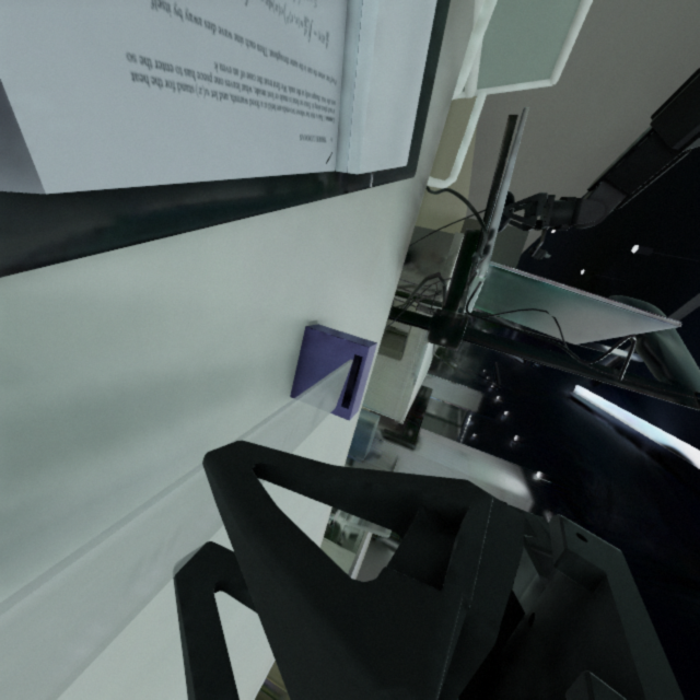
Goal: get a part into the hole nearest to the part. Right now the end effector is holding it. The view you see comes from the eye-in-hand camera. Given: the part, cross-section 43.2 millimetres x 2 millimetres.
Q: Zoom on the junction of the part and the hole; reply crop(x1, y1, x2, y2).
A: crop(240, 340, 370, 470)
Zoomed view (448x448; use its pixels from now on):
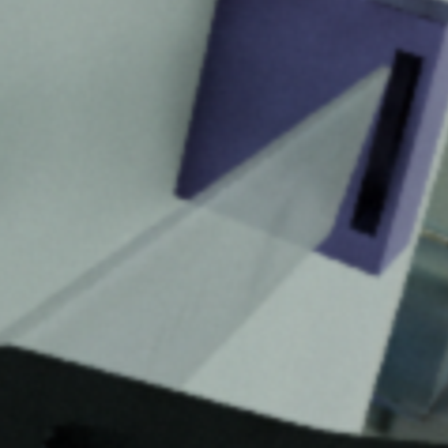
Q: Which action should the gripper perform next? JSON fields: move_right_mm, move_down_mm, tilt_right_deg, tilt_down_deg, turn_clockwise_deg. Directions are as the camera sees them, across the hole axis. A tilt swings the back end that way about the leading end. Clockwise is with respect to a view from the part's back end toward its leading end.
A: {"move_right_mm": 1.5, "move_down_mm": 2.7, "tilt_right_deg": -3, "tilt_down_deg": -1, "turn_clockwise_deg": -6}
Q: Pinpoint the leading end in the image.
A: (356, 150)
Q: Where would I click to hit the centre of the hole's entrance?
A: (385, 145)
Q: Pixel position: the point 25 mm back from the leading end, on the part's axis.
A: (320, 182)
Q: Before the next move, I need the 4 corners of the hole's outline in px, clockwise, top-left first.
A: (397, 48), (424, 57), (375, 238), (349, 228)
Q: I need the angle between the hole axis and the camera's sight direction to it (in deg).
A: 23.6
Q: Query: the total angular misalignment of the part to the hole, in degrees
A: 2.8
